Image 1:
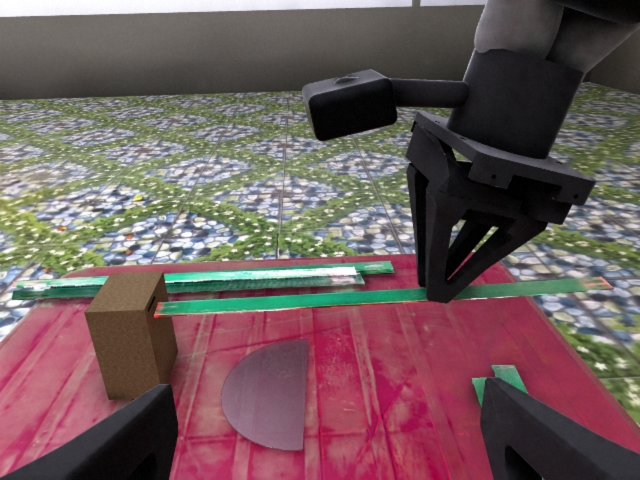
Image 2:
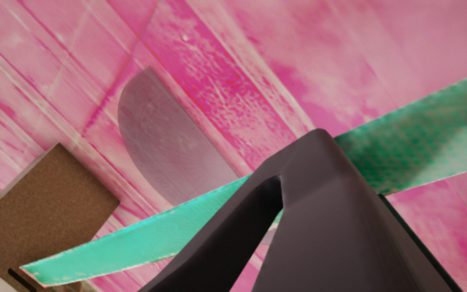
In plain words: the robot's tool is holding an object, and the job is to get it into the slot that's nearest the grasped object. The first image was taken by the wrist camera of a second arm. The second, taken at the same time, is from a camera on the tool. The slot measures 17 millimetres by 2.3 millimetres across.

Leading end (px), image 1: (156, 309)
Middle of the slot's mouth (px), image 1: (151, 303)
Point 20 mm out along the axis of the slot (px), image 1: (184, 302)
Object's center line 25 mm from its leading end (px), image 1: (197, 307)
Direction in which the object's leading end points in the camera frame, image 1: [-0.99, 0.05, -0.10]
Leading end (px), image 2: (32, 277)
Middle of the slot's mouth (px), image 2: (22, 281)
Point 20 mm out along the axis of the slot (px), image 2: (38, 278)
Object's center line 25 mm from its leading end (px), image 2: (52, 269)
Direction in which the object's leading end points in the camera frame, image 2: [-0.63, 0.32, 0.71]
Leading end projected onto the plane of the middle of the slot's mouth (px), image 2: (30, 277)
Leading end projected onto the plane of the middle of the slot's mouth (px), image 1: (151, 309)
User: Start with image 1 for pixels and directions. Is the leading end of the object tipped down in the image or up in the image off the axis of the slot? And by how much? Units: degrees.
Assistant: 0.7° down
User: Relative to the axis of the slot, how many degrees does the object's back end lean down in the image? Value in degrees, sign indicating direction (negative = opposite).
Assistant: -0.7
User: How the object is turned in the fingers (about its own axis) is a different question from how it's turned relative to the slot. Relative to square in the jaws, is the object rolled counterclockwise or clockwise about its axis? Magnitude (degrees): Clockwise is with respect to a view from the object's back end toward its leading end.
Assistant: 0.1° counterclockwise
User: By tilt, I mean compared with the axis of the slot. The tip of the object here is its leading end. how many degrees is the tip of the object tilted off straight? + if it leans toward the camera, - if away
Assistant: +3.8°
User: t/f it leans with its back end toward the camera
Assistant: false
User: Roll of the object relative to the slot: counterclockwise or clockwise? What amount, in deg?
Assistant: 0.1° counterclockwise
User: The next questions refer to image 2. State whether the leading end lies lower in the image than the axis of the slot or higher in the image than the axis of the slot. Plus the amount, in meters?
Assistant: 0.0011 m higher
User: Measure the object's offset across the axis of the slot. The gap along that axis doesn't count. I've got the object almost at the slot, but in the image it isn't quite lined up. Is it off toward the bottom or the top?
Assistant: top
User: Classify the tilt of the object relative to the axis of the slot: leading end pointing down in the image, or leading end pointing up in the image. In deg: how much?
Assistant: 3.6° down
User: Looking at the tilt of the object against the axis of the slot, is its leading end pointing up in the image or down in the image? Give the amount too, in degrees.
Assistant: 3.6° down
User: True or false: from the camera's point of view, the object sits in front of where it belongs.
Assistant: False
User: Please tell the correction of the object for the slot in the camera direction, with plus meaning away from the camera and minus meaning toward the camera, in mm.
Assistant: -3.7 mm
